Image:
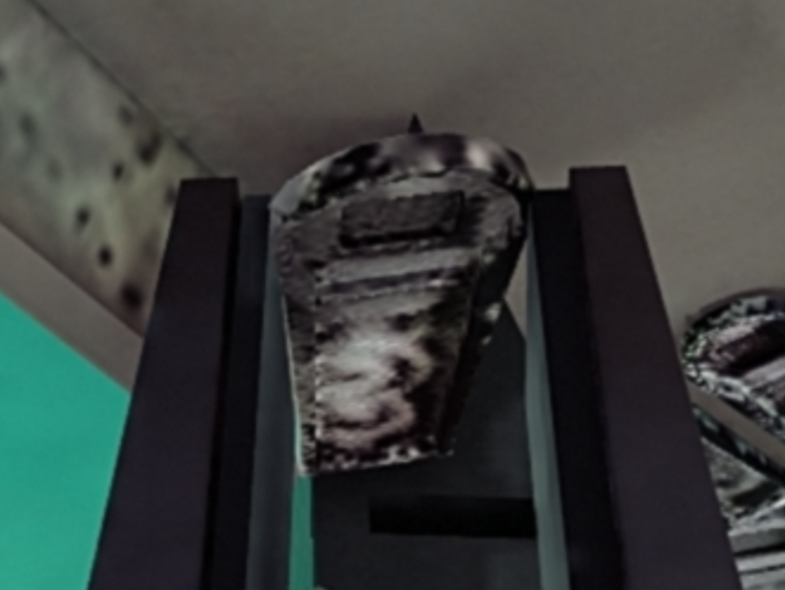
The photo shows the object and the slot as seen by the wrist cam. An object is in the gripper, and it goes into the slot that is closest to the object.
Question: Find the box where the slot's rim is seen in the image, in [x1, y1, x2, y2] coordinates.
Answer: [367, 492, 540, 539]
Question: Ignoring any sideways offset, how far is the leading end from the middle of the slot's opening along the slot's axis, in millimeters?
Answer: 2.1 mm
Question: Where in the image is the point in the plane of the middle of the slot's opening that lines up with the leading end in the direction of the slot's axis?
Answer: [370, 463]
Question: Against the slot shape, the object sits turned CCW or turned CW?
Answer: CCW
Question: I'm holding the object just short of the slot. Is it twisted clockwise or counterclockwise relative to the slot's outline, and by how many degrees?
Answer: Counterclockwise, 8 degrees.
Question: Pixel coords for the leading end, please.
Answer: [374, 452]
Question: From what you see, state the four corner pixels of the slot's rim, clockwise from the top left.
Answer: [367, 492], [535, 498], [540, 539], [370, 533]
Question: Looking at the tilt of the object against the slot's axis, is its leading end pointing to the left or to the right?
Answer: Right
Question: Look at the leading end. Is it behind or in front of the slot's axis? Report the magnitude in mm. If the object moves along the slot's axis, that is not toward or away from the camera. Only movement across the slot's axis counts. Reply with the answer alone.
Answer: 1.9 mm behind
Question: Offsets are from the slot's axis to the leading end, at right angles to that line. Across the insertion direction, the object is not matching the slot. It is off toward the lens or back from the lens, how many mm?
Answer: Back from the lens, 1.9 mm.
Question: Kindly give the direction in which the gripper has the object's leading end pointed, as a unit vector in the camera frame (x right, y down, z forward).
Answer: [-0.06, 0.50, 0.87]
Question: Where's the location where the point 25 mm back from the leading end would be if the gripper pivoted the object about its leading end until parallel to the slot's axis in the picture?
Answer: [428, 296]
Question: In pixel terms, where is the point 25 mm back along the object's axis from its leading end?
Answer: [387, 342]
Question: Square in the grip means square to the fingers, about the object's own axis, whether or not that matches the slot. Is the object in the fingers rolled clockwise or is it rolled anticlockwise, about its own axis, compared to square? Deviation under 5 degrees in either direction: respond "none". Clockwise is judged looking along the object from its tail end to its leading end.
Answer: Anticlockwise
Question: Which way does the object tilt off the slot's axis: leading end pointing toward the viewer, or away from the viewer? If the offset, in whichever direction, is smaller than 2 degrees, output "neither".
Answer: Away
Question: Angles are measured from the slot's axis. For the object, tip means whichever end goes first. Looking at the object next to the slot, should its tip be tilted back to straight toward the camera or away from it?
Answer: Its tip should be tilted back toward the camera.
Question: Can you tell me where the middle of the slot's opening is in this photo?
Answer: [454, 515]
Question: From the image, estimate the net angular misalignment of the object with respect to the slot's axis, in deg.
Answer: 13
